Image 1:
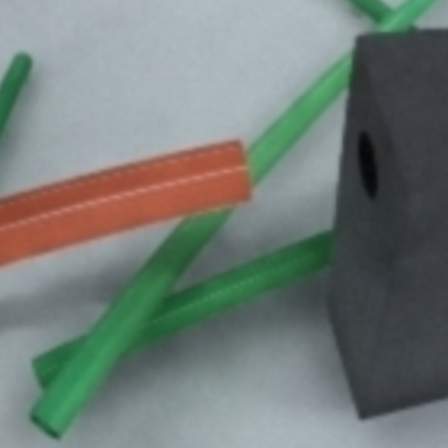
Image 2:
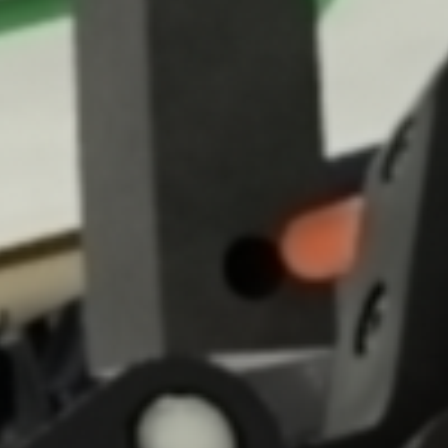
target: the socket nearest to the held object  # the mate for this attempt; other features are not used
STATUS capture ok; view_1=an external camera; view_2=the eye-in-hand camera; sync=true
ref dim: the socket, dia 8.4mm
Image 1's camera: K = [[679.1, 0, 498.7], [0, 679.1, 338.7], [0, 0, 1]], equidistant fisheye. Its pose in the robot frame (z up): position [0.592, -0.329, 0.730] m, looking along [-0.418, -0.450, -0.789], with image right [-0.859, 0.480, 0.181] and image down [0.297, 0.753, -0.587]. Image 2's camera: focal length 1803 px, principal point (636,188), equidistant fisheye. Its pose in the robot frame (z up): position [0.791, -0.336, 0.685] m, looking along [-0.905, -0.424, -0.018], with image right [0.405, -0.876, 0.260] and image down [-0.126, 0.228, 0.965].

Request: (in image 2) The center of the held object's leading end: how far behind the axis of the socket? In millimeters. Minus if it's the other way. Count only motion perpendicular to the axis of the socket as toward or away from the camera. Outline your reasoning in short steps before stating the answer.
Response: Image 2: leading end at (313,246), socket at (254,267)
Image 1: leading end at (244,170), socket at (367,165)
Let g be the gap along the axis, d the offset away from image 2's camera, and s the offset downward in image 2
s ≈ 0.0 mm
In image 2 it looks 7.6 mm out along the axis: 0.32 g + 0.95 d = 7.6
In image 1 it looks 14.5 mm out along the axis: 0.97 g + 0.19 d - 0.13 s = 14.5
Solving: g = 14.3 mm, d = 3.2 mm
Answer: +3.2
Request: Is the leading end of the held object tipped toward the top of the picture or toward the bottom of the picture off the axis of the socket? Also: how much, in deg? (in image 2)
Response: Up, 1°
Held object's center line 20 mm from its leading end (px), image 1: (78,211)
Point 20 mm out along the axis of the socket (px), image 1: (198,194)
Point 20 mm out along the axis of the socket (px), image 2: (305,249)
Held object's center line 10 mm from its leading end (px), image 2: (336,240)
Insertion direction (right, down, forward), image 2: [-0.49, 0.15, 0.86]
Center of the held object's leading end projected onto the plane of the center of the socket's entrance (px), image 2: (276,259)
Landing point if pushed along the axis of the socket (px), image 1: (360,151)
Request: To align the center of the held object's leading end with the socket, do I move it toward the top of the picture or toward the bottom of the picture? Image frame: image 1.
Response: Down
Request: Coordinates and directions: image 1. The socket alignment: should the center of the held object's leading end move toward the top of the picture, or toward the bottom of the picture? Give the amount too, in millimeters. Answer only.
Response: Down, 1.8 mm
